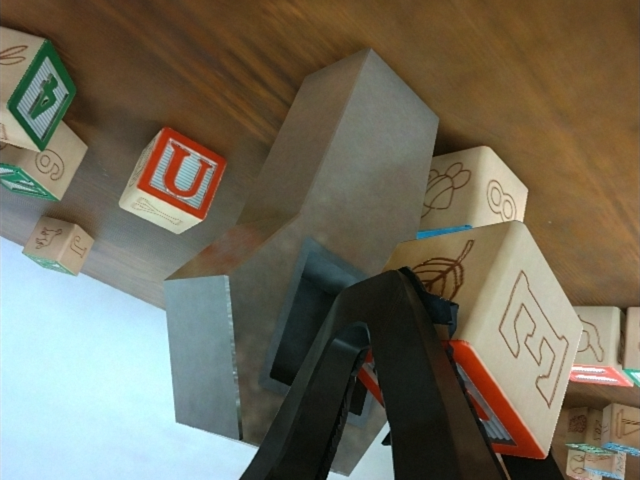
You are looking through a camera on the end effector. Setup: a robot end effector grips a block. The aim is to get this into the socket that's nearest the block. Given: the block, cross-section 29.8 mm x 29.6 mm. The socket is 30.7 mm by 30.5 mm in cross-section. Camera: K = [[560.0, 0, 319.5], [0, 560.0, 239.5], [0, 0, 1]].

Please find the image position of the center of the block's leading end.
x=402, y=339
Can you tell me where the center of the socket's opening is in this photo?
x=336, y=334
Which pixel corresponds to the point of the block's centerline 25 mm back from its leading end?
x=510, y=335
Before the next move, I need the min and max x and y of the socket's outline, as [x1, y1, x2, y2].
[268, 248, 390, 416]
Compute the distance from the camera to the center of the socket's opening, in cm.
13.6 cm
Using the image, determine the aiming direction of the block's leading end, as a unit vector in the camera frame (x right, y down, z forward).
[-0.67, 0.16, 0.73]
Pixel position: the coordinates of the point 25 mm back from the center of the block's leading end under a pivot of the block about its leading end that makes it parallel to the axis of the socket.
x=511, y=344
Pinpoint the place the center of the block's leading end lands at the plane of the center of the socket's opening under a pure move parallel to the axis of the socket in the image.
x=336, y=336
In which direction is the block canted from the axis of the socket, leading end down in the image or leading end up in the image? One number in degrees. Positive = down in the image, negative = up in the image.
3
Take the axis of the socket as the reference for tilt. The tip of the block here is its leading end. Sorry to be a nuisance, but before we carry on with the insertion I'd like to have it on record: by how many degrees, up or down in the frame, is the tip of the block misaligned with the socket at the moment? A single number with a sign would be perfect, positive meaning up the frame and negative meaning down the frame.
-3°
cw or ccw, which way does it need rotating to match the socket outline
ccw
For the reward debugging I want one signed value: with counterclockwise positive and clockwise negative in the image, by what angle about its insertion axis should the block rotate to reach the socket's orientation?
21°
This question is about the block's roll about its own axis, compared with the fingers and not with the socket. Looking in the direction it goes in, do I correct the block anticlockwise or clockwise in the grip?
anticlockwise
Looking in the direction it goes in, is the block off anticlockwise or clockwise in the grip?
clockwise
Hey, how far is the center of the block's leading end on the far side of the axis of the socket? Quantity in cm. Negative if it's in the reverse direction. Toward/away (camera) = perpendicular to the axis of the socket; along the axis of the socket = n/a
0.02
